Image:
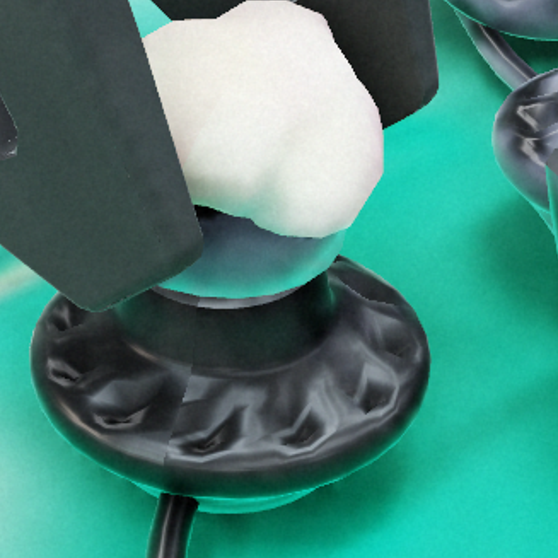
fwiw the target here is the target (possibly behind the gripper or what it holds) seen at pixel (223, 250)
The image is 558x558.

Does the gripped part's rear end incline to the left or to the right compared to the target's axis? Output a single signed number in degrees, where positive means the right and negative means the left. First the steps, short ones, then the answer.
Lower end at (208, 208)
10 mm back along its center line: (225, 118)
If it were straight, that would be at (207, 111)
The difference has a component of 17.8 px to the right
At about 11.64 px/mm, that's 17.8 / 11.64 = 1.5 mm
Its rear end leans asin(1.5 / 10) = 9° that way, so its lower end points to the left
Answer: 9

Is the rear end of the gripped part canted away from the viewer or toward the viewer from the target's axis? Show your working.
If it were straight, the gripped part would be seen about 58° from end-on
It's seen about 53° from end-on
Its rear end leans 58 - 53 = 5° toward the viewer, so its lower end points away from the viewer
Answer: toward

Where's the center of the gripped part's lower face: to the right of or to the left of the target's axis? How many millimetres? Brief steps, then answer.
Lower end at (208, 208), target at (223, 250)
Gap along the axis ≈ 8.2 mm
Pushed straight on, it lands at (208, 280)
Its miss has a component of 15.5 px to the left
Scale that way ≈ 10.47 px/mm
Offset = 15.5 / 10.47 = 1.5 mm
Answer: left, 1.5 mm

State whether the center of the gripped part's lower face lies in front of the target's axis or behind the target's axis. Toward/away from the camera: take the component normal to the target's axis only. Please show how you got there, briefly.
Lower end at (208, 208), target at (223, 250)
Gap along the axis ≈ 8.2 mm
Pushed straight on, it lands at (208, 280)
Its miss has a component of 29.7 px toward the viewer
Scale that way ≈ 5.74 px/mm
Offset = 29.7 / 5.74 = 5.2 mm
Answer: in front

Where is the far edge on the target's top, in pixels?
(223, 201)

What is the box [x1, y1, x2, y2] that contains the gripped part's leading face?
[74, 130, 346, 298]
